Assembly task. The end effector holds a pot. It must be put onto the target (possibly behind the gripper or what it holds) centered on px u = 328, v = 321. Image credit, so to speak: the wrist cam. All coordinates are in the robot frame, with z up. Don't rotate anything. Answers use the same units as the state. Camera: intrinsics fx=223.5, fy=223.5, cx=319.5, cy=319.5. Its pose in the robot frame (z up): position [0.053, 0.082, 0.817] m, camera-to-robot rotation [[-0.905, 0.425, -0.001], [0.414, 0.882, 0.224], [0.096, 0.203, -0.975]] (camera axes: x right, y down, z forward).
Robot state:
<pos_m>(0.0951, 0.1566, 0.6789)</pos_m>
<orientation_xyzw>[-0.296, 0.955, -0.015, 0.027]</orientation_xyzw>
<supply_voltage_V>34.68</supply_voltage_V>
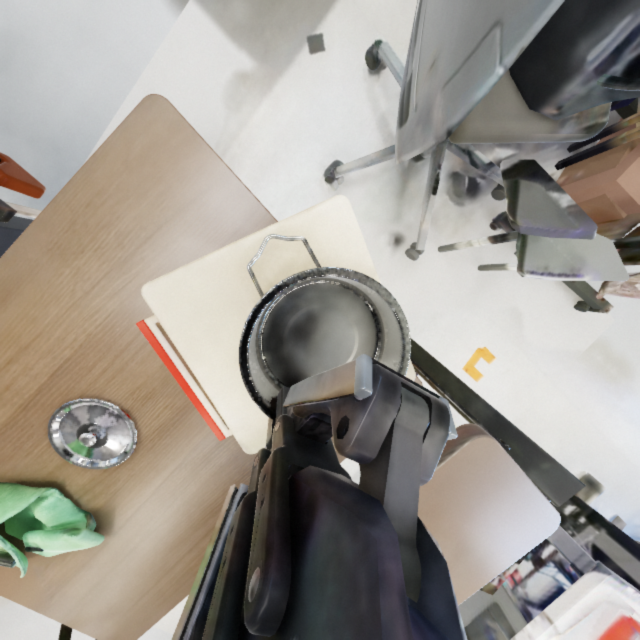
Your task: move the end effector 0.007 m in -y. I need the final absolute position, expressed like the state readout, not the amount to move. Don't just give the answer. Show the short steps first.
Now at (0.0951, 0.1566, 0.6789)
Move by (0.0000, -0.0070, 0.0000)
x: 0.0951 + 0.0000 = 0.0951
y: 0.1566 - 0.0070 = 0.1496
z: 0.6789 + 0.0000 = 0.6789
Final answer: (0.0951, 0.1496, 0.6789)

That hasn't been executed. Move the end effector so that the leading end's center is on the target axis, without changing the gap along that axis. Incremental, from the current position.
(-0.0106, -0.0093, 0.0000)
